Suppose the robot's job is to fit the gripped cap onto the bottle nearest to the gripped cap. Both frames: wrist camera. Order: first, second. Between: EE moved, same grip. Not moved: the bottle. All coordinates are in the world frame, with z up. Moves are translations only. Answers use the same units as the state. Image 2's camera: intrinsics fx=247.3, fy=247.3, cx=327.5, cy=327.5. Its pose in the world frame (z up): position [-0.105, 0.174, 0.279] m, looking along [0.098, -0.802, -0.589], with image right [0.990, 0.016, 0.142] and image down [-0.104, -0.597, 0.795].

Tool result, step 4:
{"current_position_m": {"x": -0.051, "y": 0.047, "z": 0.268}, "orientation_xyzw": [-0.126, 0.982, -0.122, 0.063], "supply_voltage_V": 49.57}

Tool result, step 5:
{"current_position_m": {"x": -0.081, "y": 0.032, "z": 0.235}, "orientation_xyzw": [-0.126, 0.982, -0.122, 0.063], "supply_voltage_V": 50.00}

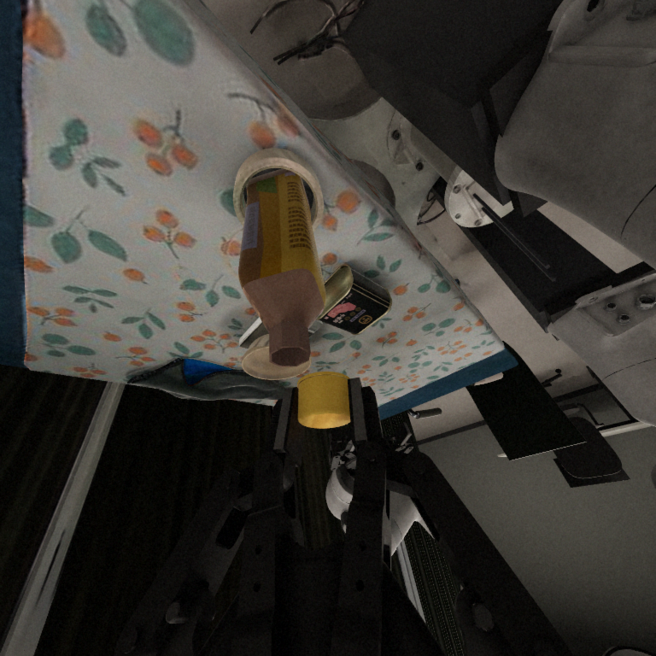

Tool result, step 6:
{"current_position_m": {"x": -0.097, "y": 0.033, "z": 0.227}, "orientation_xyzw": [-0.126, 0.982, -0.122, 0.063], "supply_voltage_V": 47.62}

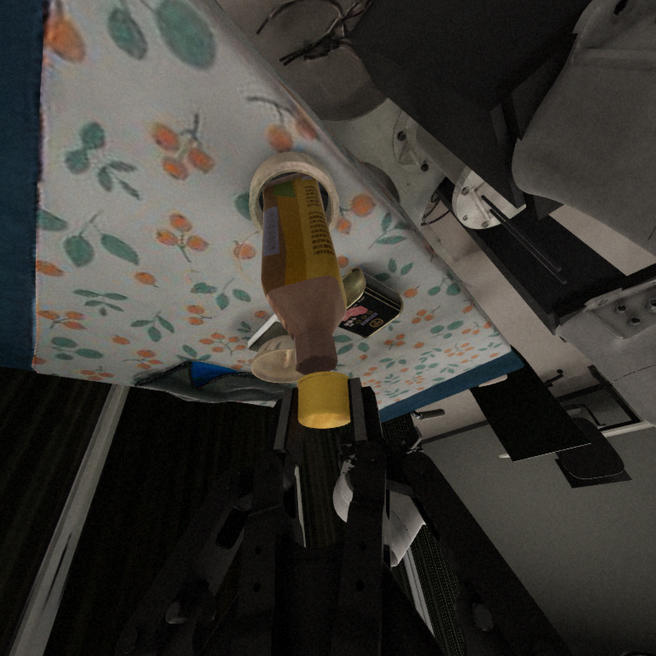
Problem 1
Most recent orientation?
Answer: [-0.126, 0.982, -0.122, 0.063]

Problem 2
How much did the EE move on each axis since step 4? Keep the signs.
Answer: {"x": -0.046, "y": -0.014, "z": -0.041}

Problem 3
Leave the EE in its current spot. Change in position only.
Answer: {"x": 0.000, "y": 0.000, "z": 0.000}
